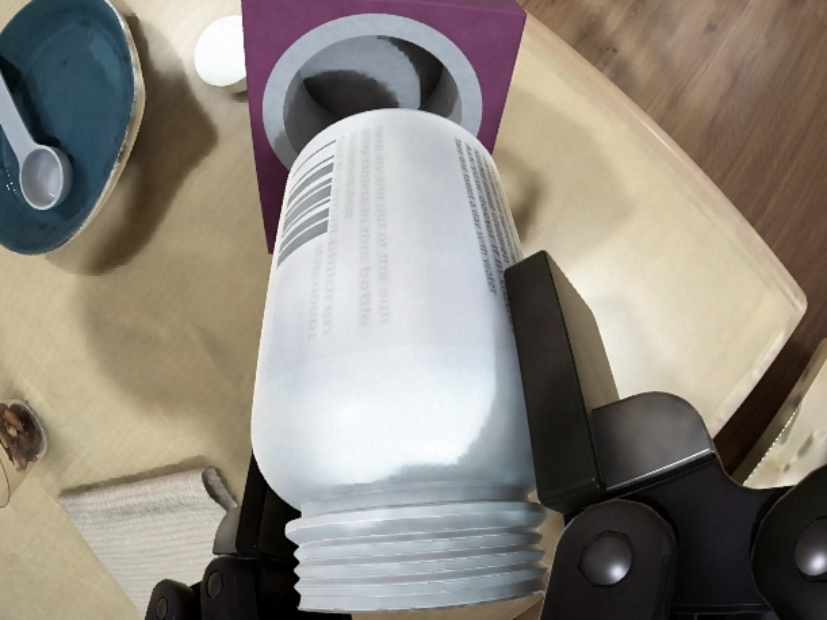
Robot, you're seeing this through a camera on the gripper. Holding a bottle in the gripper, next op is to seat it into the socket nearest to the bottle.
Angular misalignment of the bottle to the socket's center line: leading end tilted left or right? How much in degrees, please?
right, 1 deg

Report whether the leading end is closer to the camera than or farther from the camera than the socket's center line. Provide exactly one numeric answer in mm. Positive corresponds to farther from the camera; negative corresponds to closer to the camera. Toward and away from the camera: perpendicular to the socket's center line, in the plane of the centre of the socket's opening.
0.1

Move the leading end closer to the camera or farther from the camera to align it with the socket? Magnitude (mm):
closer, 0.1 mm

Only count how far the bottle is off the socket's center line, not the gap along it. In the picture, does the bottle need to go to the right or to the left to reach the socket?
It needs to go to the left.

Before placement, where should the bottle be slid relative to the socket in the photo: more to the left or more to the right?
It should be slid more to the left.

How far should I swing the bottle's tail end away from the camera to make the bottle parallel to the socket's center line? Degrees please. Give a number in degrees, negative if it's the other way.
-1

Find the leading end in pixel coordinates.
[393, 193]

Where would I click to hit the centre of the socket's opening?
[372, 118]

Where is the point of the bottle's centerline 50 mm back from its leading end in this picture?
[405, 387]

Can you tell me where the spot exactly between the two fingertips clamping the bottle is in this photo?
[417, 344]

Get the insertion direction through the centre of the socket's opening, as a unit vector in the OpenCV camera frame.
[-0.10, -0.71, 0.70]

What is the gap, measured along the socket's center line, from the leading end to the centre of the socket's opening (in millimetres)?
34.7 mm

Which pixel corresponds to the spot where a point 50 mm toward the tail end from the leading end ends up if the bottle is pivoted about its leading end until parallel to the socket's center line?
[410, 385]

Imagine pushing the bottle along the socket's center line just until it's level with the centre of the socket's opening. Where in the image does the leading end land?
[387, 118]
